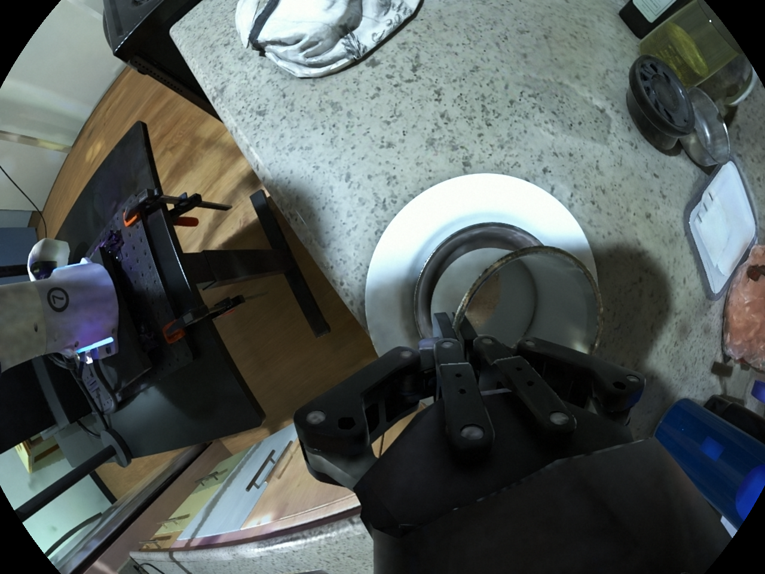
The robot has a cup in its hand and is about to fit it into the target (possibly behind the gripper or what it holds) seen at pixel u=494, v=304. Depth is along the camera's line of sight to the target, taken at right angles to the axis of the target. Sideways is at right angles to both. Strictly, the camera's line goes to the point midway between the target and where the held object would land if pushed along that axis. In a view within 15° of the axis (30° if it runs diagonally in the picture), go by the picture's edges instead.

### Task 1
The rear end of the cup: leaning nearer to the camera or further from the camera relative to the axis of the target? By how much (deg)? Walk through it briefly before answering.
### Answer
If it were straight, the cup would be seen about 18° from end-on
It's seen about 25° from end-on
Its rear end leans 25 - 18 = 7° further from the camera, so its leading end points nearer to the camera
=> 7 degrees further
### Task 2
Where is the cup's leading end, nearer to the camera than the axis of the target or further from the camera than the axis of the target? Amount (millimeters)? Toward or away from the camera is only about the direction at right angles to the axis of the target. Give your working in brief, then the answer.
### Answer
Leading end at (487, 306), target at (494, 304)
Gap along the axis ≈ 9.6 mm
Pushed straight in, it lands at (484, 304)
Its miss has a component of 8.2 px nearer to the camera
Scale that way ≈ 1.14 px/mm
Offset = 8.2 / 1.14 = 7.2 mm
=> 7.2 mm nearer
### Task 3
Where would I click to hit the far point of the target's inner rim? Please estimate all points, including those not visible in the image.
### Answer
(549, 340)
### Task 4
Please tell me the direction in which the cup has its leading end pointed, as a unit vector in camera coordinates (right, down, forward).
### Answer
[-0.03, -0.16, 0.99]
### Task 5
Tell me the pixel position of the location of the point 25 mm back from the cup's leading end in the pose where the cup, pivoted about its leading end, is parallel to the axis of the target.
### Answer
(496, 312)
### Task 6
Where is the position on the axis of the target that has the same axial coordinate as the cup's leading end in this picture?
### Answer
(497, 305)
